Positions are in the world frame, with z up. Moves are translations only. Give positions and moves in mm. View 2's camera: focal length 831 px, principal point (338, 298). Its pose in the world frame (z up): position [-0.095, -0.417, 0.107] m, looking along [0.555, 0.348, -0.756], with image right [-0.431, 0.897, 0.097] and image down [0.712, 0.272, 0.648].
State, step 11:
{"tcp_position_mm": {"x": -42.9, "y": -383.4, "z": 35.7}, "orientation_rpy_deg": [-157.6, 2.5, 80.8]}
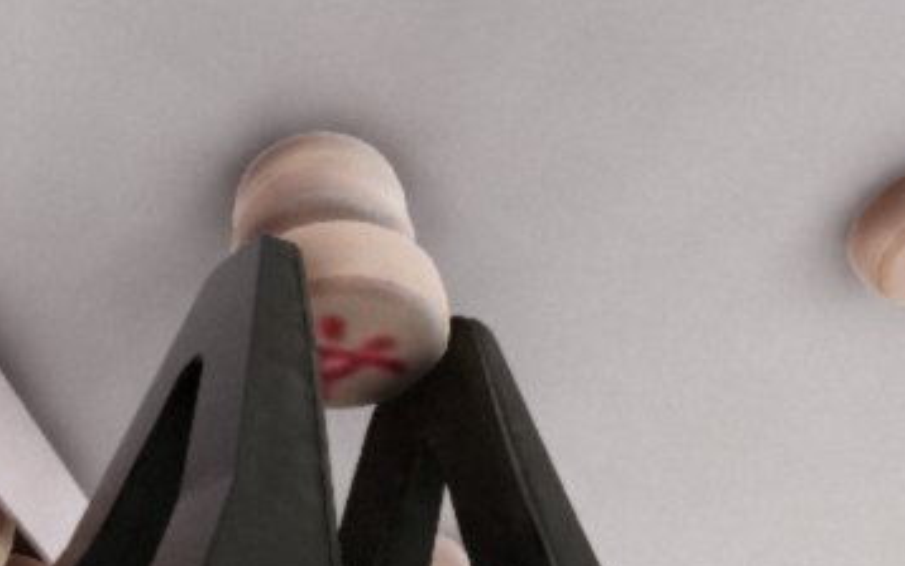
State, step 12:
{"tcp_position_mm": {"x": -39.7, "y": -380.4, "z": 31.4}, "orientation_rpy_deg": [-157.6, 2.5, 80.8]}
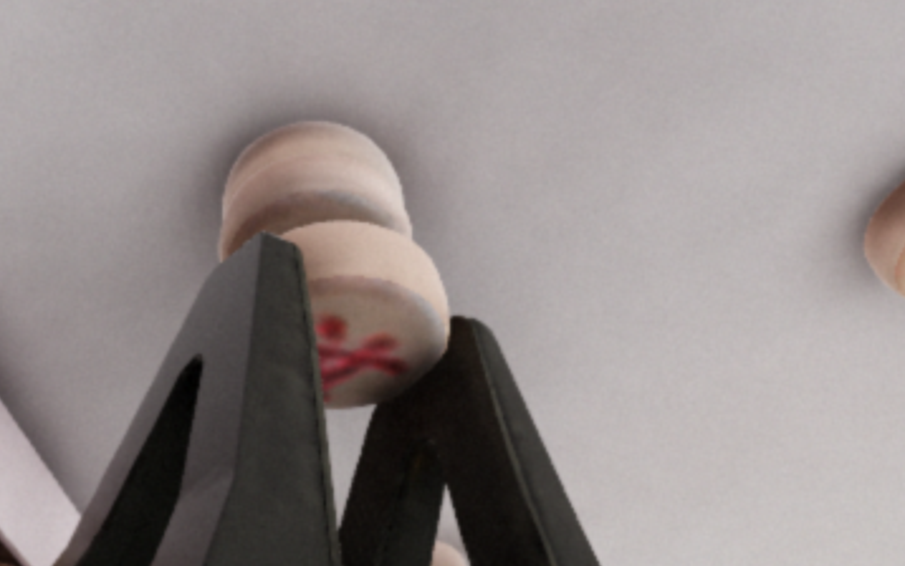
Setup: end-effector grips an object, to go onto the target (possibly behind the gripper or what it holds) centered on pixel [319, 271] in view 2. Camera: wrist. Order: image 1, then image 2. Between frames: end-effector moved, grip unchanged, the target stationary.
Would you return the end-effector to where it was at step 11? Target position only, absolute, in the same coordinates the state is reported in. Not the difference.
{"x": -42.9, "y": -383.4, "z": 35.7}

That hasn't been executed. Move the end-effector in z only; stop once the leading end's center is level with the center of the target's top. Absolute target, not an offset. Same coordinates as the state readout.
{"x": -39.7, "y": -380.4, "z": 24.7}
